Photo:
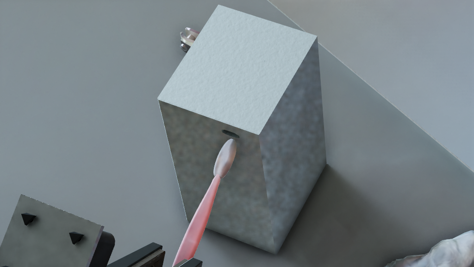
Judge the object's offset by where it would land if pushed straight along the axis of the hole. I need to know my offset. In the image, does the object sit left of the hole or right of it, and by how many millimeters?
Right of it, 2.0 mm
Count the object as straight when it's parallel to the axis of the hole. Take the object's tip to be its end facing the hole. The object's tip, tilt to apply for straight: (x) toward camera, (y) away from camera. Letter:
y
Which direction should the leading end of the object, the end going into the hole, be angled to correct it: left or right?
right
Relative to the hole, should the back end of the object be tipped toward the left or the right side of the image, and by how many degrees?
Toward the left side, 8.3 degrees
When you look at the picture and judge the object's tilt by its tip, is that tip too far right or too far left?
The tip is too far left.
